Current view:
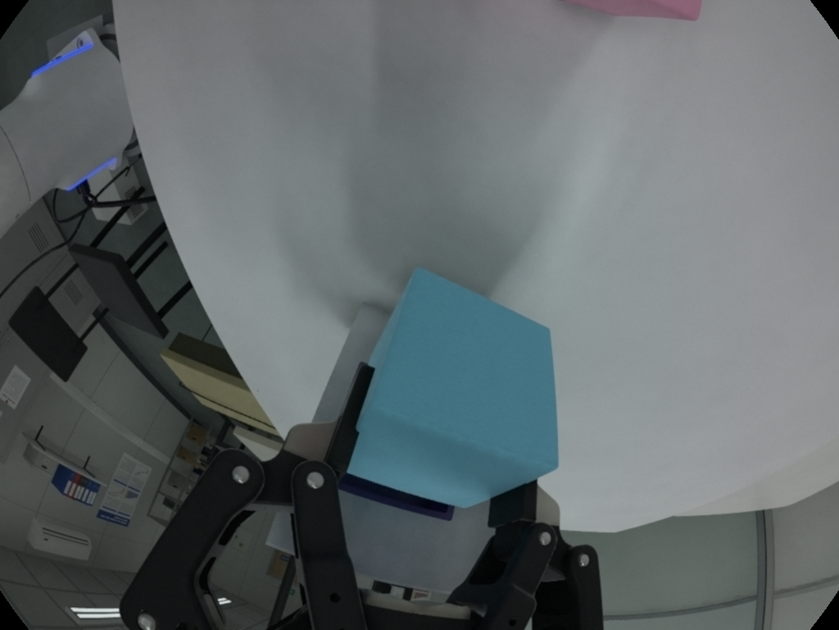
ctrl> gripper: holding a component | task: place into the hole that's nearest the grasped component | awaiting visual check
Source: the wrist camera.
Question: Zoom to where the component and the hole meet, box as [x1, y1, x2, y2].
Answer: [300, 310, 560, 570]
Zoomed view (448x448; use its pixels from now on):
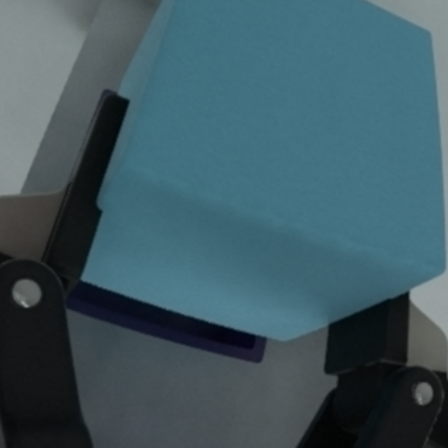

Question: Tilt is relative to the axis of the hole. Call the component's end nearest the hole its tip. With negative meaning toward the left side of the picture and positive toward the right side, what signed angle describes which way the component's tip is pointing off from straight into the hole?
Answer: -4°

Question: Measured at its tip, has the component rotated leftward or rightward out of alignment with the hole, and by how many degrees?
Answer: Leftward, 4°

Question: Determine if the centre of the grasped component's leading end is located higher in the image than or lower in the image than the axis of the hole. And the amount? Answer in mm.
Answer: lower, 0.6 mm

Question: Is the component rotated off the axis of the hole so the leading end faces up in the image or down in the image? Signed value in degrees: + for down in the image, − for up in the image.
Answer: 5

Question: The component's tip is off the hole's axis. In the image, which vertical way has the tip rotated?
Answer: Down

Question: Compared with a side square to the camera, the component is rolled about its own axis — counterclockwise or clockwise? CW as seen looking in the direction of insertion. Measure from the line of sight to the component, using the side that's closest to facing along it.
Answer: counterclockwise

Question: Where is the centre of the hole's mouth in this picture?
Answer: (178, 223)

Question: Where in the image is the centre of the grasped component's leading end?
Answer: (199, 204)

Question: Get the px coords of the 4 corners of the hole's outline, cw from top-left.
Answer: (110, 100), (289, 164), (253, 350), (42, 287)

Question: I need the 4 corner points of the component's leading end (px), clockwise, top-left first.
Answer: (124, 74), (309, 148), (285, 343), (54, 271)

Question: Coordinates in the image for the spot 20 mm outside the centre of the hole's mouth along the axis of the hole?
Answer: (198, 203)

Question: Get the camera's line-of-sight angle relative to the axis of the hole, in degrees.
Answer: 22 deg

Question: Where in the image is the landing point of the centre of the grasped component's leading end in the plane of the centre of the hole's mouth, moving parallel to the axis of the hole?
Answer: (178, 225)

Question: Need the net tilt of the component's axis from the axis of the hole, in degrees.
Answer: 7 deg
